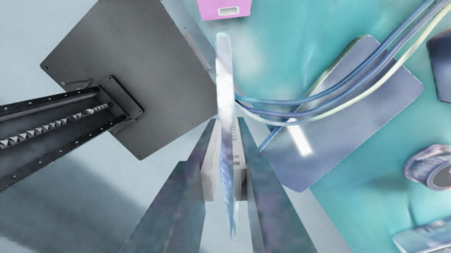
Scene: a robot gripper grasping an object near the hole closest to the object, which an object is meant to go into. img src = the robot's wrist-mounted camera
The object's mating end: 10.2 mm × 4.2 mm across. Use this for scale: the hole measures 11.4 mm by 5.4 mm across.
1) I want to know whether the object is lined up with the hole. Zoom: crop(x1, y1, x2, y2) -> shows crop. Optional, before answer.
crop(150, 0, 270, 120)
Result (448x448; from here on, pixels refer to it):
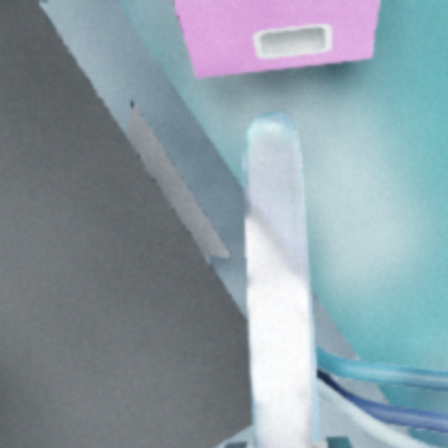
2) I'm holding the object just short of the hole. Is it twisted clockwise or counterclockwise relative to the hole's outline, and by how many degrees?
Counterclockwise, 8.9 degrees.
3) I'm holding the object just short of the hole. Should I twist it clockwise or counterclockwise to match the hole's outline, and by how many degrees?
Clockwise, 8.9 degrees.
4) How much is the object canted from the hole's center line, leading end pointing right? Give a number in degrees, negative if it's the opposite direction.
0.6
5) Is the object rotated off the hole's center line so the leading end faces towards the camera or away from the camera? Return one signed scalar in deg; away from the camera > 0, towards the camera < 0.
0.6
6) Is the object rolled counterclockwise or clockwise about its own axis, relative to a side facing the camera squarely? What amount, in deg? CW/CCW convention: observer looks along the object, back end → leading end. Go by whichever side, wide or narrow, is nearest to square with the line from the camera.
11.4 degrees counterclockwise
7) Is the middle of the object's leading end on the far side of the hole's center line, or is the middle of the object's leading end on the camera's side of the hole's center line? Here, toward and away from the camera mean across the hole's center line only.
Camera's side
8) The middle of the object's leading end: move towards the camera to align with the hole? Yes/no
No
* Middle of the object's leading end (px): (269, 117)
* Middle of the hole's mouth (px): (293, 41)
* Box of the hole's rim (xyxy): [259, 25, 326, 56]
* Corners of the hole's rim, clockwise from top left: (259, 33), (326, 25), (325, 49), (262, 56)
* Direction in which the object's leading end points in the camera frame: [-0.06, -1.00, 0.00]
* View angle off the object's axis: 57.4 degrees
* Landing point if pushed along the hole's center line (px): (263, 31)
